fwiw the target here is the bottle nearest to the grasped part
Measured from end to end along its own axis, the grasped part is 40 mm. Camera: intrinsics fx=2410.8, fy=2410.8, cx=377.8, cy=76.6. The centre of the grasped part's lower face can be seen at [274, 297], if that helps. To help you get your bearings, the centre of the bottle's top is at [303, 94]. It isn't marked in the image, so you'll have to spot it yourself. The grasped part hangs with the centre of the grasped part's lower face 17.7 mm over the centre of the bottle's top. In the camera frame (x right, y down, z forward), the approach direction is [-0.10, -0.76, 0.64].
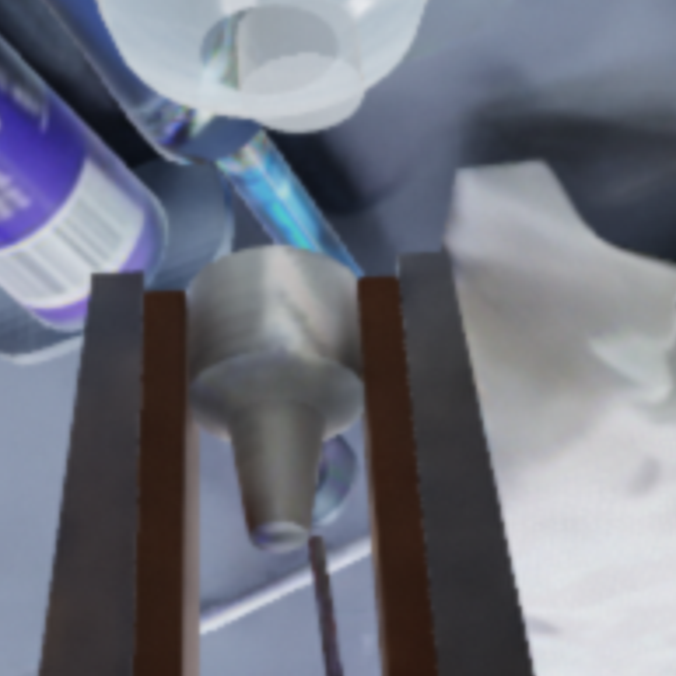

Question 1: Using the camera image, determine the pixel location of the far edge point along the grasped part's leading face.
[280, 347]
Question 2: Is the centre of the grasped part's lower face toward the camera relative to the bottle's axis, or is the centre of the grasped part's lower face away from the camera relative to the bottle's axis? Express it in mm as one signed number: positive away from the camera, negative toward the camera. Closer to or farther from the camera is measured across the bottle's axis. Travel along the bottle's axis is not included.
2
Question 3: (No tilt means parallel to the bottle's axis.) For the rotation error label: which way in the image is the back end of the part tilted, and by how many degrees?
Left, 3°
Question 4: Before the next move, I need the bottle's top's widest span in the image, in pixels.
124 px
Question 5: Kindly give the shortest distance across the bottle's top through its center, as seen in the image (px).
79 px
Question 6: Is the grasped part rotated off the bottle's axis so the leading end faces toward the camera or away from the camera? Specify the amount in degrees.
0°
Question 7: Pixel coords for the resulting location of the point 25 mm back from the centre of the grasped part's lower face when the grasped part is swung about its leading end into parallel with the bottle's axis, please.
[301, 605]
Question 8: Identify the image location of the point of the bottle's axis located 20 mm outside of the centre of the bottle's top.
[324, 306]
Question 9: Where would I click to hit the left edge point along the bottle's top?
[240, 99]
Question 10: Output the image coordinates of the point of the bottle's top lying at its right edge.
[365, 88]
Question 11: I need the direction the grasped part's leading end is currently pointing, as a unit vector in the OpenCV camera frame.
[-0.04, -0.76, 0.64]
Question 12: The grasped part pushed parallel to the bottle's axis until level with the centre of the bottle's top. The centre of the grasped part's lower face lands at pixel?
[258, 111]
